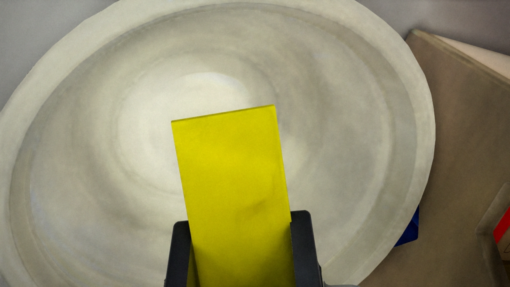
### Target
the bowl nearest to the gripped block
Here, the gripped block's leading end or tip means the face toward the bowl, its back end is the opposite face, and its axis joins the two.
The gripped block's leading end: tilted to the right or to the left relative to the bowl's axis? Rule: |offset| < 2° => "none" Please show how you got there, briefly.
Leading end at (235, 197)
20 mm back along its center line: (244, 240)
If it were straight, that would be at (253, 240)
The difference has a component of 8.1 px to the left
At about 3.62 px/mm, that's 8.1 / 3.62 = 2.2 mm
Its back end leans asin(2.2 / 20) = 6° that way, so its leading end points to the right
Final answer: Right

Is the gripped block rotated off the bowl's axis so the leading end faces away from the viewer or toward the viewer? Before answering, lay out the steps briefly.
If it were straight, the gripped block would be seen about 40° from end-on
It's seen about 36° from end-on
Its back end leans 40 - 36 = 4° toward the viewer, so its leading end points away from the viewer
Final answer: Away

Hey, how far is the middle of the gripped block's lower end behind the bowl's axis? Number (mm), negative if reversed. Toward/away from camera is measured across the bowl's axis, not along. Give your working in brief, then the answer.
Leading end at (235, 197), bowl at (232, 205)
Gap along the axis ≈ 11.4 mm
Pushed straight in, it lands at (226, 177)
Its miss has a component of 28.4 px toward the viewer
Scale that way ≈ 2.31 px/mm
Offset = 28.4 / 2.31 = 12.3 mm
Final answer: -12.3

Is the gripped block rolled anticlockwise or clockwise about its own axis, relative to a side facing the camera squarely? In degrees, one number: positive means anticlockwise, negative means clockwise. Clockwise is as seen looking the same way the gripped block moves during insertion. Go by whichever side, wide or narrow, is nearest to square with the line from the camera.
-3
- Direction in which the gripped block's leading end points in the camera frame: [-0.16, -0.49, 0.86]
